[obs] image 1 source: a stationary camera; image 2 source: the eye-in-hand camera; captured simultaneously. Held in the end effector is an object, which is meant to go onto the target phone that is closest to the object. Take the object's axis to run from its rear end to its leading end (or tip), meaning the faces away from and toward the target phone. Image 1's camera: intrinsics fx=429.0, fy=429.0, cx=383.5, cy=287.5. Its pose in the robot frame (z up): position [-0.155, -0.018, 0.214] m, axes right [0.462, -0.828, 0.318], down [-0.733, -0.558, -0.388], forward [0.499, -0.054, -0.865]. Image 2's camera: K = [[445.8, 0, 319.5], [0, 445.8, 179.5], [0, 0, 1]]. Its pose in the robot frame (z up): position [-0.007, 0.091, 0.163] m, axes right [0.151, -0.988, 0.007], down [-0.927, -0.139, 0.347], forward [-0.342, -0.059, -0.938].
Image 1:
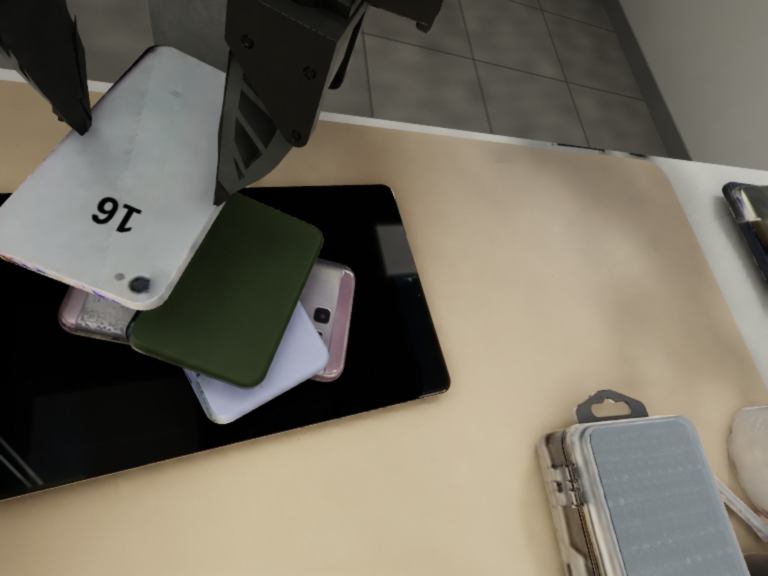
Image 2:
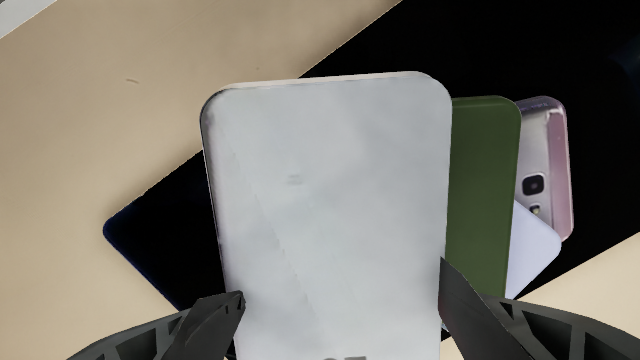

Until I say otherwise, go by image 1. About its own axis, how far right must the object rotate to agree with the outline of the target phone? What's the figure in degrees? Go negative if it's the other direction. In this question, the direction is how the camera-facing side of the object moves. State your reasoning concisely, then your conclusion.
Across its leading end, its midline runs from (82, 137) to (226, 201)
Matched to the target phone, that would run from (82, 137) to (226, 200)
So it's rolled about 0°
Answer: 0

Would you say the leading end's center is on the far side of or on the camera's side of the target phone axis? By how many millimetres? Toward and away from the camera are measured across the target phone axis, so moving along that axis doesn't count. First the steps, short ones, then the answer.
Image 1: leading end at (156, 169), target phone at (236, 277)
Image 2: leading end at (333, 275), target phone at (430, 226)
Let g be the gap along the axis, d the offset away from image 1's camera, and s the offset to the right in image 1
s ≈ -28.4 mm
In image 1 it looks 42.1 mm out along the axis: 0.41 g + 0.9 d + 0.14 s = 42.1
In image 2 it looks 0.1 mm out along the axis: 0.5 g - 0.87 d - 0.07 s = 0.1
Solving: g = 47.6 mm, d = 29.5 mm
Answer: 29.5 mm to the far side

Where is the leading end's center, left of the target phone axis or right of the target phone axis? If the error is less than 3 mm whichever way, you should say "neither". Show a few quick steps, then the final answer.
Leading end at (156, 169), target phone at (236, 277)
Gap along the axis ≈ 47.7 mm
Pushed straight on, it lands at (169, 229)
Its miss has a component of 61.1 px left
Scale that way ≈ 2.15 px/mm
Offset = 61.1 / 2.15 = 28.4 mm
Answer: left

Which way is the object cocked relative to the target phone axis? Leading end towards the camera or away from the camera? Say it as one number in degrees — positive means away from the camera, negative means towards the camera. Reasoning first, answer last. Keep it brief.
Leading end at (156, 169)
10 mm back along its center line: (152, 154)
If it were straight, that would be at (152, 153)
The difference has a component of 0.5 px towards the camera
At about 2.12 px/mm, that's 0.5 / 2.12 = 0.2 mm
Its rear end leans asin(0.2 / 10) = 1° that way, so its leading end points away from the camera
Answer: +1
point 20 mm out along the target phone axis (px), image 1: (236, 260)
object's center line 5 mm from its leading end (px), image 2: (334, 285)
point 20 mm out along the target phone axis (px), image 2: (444, 251)
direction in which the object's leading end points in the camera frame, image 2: [-0.02, -0.37, 0.93]
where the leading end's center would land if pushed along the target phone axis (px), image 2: (329, 207)

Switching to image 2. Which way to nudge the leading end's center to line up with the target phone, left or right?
right
